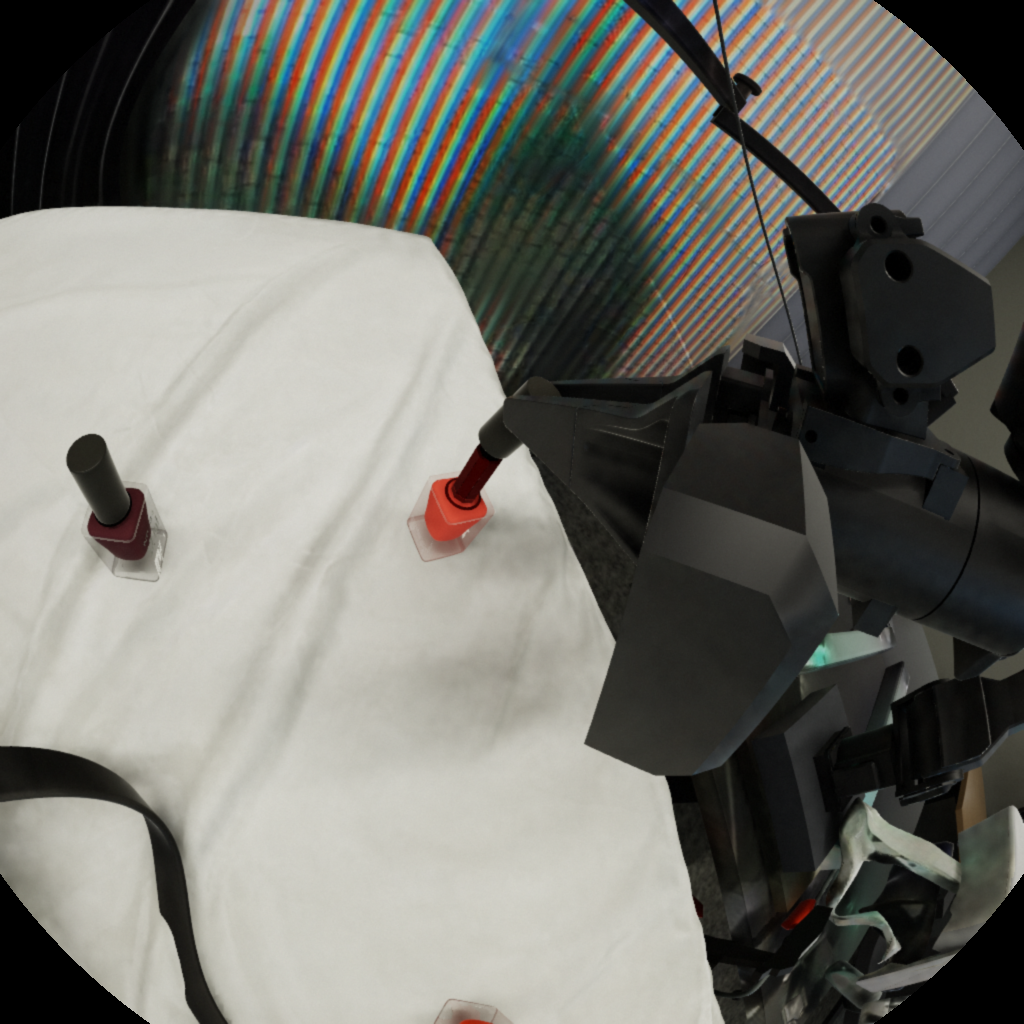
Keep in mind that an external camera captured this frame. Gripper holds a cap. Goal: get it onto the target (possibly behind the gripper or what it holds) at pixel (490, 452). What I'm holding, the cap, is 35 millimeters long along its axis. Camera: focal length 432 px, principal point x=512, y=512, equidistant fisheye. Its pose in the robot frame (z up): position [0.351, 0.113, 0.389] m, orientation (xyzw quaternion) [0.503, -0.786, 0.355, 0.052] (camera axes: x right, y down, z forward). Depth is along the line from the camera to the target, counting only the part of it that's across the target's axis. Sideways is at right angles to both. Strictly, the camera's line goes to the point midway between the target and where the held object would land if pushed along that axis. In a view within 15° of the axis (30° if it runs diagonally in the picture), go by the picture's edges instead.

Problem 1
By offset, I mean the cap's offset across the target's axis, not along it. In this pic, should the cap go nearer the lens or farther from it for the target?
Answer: Nearer

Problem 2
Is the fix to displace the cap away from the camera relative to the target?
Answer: No

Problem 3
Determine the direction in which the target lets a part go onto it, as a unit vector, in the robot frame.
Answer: [0.00, 0.00, -1.00]

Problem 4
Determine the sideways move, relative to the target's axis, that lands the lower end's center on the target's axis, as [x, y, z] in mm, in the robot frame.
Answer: [-2.6, 2.3, 0.0]

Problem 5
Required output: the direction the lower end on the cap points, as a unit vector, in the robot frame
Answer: [0.15, 0.08, -0.99]

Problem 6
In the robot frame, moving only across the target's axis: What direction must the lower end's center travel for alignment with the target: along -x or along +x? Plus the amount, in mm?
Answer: 2.6 mm -x

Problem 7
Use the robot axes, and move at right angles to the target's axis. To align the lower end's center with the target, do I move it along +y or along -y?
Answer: +y
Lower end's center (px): x=495, y=441
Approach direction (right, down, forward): [-0.44, 0.51, 0.74]
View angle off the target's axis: 46.6°
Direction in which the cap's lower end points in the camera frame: [-0.56, 0.39, 0.73]
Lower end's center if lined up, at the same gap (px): x=493, y=447
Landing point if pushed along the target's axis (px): x=491, y=446
